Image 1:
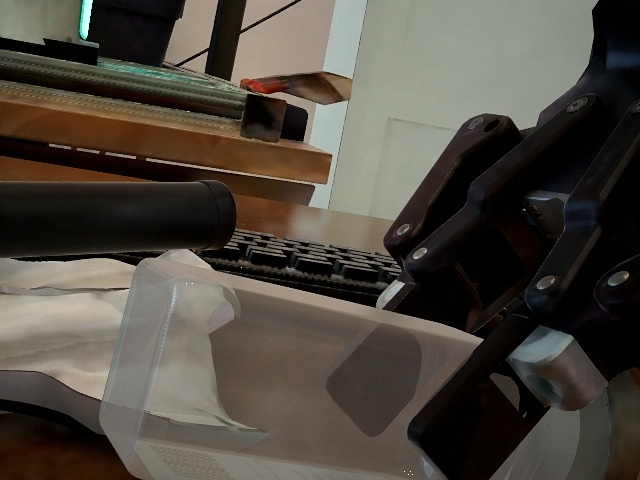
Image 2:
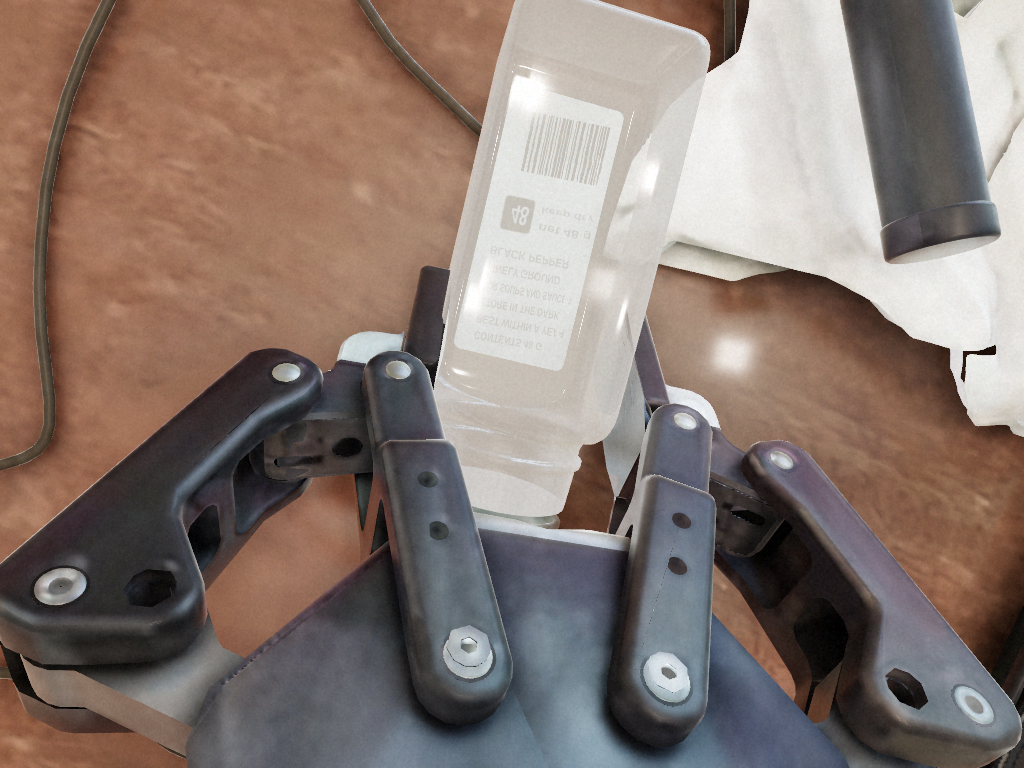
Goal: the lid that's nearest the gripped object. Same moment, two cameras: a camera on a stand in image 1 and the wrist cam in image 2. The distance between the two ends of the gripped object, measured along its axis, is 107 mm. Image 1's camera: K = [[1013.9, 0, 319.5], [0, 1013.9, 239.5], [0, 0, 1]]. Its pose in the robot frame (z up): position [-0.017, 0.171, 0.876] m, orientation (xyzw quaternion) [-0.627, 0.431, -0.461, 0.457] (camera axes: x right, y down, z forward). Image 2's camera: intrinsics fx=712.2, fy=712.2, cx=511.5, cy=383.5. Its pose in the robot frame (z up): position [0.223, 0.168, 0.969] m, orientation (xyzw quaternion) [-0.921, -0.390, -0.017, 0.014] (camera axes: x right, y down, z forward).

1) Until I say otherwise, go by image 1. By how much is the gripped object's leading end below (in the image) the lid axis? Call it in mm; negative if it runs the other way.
1

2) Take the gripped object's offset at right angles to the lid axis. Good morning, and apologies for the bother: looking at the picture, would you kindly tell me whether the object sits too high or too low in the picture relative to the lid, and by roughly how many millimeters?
Too low, by 1 mm

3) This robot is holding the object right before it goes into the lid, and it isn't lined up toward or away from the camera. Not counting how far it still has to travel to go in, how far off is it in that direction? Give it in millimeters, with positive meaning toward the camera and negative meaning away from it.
-6 mm

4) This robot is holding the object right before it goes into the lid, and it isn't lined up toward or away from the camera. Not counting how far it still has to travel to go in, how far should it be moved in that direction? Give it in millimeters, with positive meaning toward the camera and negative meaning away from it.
+6 mm

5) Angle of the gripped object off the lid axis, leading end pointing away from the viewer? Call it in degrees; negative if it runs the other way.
3

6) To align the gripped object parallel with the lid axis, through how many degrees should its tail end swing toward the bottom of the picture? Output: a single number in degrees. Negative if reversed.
6

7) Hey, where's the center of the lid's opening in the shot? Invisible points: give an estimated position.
(555, 429)

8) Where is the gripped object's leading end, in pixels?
(533, 432)

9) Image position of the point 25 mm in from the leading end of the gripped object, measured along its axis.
(451, 417)

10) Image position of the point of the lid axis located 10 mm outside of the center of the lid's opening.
(521, 427)

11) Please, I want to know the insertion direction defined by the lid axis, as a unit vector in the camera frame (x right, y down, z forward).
[0.92, 0.12, 0.37]

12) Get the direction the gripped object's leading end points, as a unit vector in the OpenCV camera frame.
[0.89, 0.23, 0.39]

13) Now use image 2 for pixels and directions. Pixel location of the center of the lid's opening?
(467, 497)

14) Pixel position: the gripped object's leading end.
(490, 489)

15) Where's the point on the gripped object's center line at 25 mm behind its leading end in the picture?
(514, 389)

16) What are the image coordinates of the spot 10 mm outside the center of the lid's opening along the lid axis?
(477, 455)

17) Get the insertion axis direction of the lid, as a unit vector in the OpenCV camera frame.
[-0.24, 0.97, -0.01]

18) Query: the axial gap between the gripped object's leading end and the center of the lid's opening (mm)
3 mm

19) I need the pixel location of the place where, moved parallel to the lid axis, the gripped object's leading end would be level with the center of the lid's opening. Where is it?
(487, 499)

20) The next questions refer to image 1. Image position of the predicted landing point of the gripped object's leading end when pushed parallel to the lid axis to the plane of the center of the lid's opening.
(542, 433)

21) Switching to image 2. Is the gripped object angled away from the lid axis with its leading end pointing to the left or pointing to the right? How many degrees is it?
0°
